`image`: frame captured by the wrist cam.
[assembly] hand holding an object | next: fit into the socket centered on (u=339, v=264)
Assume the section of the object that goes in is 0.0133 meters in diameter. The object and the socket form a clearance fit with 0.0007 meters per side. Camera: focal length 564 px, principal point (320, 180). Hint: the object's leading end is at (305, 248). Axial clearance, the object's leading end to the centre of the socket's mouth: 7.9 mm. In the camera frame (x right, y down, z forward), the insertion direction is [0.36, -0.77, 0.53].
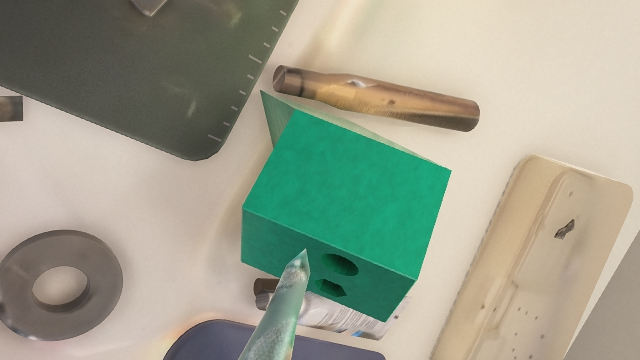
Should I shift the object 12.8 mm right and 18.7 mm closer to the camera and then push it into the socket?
Not yet. That move goes the wrong way. Tilt the object's back end 4° left and 11° farther from the camera, pivoting on its leading end. Shift the object 12.8 mm right and 18.7 mm farther from the camera. Then guide it straight in.
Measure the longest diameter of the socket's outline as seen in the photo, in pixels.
41
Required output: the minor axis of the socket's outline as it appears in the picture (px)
17
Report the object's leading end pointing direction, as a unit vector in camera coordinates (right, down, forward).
[0.26, -0.69, 0.68]
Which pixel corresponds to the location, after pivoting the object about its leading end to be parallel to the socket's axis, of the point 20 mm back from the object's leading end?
(281, 302)
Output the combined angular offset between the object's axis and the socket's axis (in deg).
11
